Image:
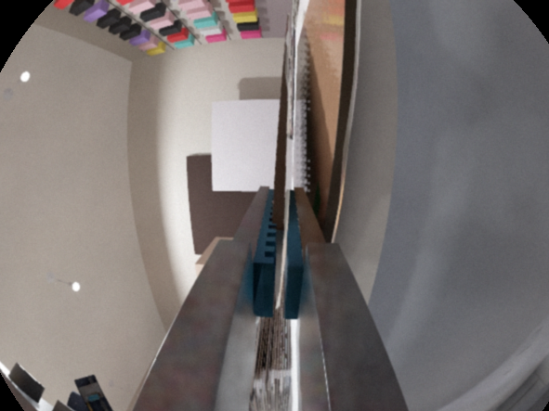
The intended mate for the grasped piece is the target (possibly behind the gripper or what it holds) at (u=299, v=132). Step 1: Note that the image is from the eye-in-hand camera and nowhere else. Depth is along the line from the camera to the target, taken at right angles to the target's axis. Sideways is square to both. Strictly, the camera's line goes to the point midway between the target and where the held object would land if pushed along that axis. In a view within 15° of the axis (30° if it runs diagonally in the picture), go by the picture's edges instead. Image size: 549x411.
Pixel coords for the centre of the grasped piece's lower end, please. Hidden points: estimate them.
x=286, y=145
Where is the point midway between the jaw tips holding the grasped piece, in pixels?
x=280, y=207
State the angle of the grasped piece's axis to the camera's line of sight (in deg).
89 degrees
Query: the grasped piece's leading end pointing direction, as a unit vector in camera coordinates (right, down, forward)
[1.00, 0.04, 0.01]
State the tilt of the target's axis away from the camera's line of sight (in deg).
87 degrees
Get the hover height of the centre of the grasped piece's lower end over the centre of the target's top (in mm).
11.7 mm
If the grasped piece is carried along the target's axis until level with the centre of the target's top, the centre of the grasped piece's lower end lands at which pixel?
x=298, y=145
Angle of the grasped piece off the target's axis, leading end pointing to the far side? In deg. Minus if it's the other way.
+1
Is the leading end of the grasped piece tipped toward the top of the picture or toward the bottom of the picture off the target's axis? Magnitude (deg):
down, 1 degree
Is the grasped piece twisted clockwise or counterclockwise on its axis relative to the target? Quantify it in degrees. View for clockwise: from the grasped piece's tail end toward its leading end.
clockwise, 27 degrees
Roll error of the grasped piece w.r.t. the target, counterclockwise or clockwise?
clockwise
